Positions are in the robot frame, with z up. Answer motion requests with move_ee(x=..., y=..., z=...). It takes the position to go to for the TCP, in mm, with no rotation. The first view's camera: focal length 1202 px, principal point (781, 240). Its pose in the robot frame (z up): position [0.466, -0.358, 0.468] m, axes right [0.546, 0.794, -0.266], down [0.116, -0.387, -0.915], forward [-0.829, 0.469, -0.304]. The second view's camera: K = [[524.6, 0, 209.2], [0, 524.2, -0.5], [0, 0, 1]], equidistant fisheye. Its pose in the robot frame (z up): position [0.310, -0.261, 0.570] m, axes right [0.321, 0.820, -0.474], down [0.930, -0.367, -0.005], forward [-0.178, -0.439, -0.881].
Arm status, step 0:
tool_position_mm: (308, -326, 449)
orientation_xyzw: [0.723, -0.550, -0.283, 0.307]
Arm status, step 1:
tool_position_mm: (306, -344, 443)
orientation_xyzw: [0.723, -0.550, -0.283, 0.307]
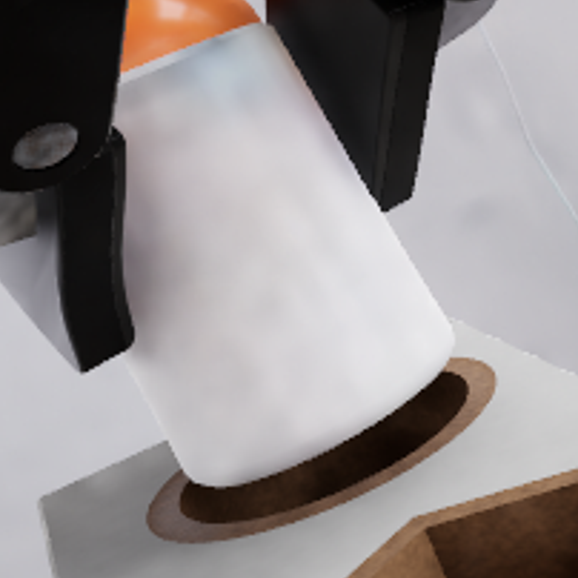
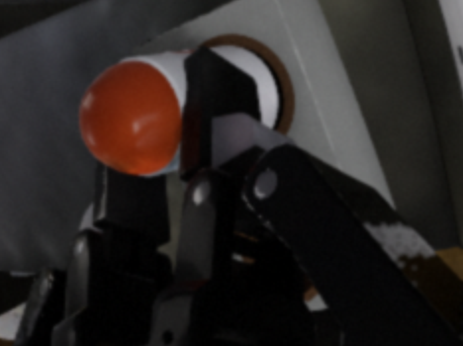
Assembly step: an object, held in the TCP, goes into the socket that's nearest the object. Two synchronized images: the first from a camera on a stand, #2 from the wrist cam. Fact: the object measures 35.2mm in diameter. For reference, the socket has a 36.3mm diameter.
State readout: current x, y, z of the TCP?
(306, -344, 443)
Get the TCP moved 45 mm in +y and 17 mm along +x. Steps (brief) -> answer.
Now at (306, -344, 443)
Move by (17, 45, 0)
x: 306 + 17 = 323
y: -344 + 45 = -299
z: 443 + 0 = 443
Answer: move_ee(x=323, y=-299, z=443)
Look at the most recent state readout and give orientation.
[0.723, -0.550, -0.283, 0.307]
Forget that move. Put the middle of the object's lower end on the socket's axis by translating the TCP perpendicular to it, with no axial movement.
move_ee(x=306, y=-346, z=443)
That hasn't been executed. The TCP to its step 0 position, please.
move_ee(x=308, y=-326, z=449)
